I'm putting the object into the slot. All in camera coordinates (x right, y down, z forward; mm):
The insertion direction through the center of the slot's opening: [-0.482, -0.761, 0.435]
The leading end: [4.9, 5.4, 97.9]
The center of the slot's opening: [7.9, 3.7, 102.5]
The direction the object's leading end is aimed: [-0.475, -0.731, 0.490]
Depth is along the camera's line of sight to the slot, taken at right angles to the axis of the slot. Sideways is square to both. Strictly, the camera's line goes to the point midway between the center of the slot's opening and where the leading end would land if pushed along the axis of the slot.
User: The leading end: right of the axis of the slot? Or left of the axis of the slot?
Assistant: Left
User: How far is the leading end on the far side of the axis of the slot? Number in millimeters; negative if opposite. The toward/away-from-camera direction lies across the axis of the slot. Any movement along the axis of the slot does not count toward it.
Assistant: -4.3
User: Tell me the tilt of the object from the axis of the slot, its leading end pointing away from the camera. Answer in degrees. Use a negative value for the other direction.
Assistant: 4
